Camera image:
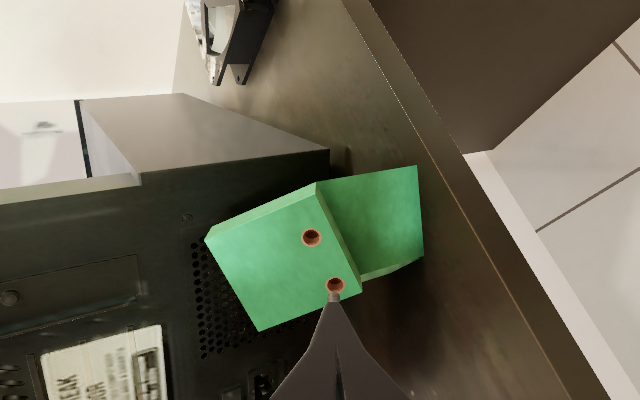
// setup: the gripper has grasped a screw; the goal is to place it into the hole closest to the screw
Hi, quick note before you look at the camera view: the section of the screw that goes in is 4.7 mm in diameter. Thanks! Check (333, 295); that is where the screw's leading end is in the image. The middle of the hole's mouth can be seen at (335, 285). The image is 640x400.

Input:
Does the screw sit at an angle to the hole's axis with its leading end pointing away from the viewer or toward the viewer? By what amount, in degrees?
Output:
Can't tell exactly from this view: probably between 16 degrees toward and 21 degrees away. A closer look or another angle would help.

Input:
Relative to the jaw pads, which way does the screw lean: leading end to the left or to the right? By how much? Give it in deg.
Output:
Can't tell exactly from this view: probably between 5 degrees left and 25 degrees right. A closer look or another angle would help.

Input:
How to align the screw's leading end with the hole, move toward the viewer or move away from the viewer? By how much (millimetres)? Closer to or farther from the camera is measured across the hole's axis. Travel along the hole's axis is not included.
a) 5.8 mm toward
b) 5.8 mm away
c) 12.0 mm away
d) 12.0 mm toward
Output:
b

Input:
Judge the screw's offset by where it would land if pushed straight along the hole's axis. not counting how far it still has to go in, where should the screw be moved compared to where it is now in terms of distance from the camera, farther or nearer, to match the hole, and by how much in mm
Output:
farther, 5.8 mm
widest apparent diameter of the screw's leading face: 13 px
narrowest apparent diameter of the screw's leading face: 10 px
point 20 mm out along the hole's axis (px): (336, 313)
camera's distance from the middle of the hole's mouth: 18.3 cm
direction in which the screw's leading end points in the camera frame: [0.00, -0.48, 0.87]
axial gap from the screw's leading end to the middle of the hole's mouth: 17.3 mm
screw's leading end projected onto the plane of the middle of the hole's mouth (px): (332, 272)
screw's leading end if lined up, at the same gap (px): (336, 309)
